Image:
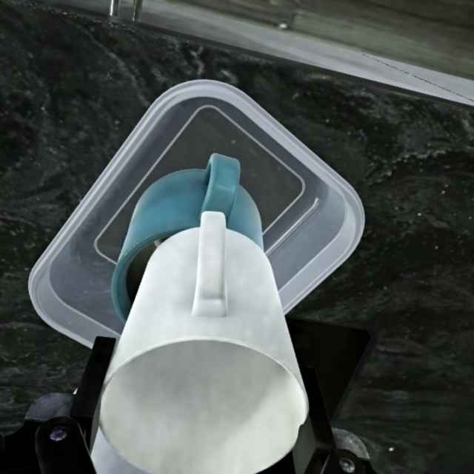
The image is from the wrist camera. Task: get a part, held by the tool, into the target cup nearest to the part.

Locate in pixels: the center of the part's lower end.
(209, 282)

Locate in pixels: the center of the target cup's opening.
(190, 296)

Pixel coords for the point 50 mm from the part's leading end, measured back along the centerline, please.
(206, 351)

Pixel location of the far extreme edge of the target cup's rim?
(187, 350)

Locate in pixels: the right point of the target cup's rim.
(261, 301)

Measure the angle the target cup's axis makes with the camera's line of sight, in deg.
37 deg

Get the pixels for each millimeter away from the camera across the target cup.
1.6

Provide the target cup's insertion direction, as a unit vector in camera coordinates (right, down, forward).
[-0.03, -0.48, 0.88]

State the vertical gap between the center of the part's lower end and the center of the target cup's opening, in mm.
1.2 mm

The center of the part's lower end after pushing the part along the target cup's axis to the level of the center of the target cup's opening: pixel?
(209, 281)

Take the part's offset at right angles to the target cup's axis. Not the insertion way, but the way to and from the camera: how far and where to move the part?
10.4 mm farther from the camera

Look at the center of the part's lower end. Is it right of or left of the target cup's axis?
right

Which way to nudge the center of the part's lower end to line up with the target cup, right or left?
left

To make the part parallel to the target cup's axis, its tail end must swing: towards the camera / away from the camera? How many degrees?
away, 1 deg

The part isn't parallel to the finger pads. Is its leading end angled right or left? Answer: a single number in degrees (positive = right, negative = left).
0
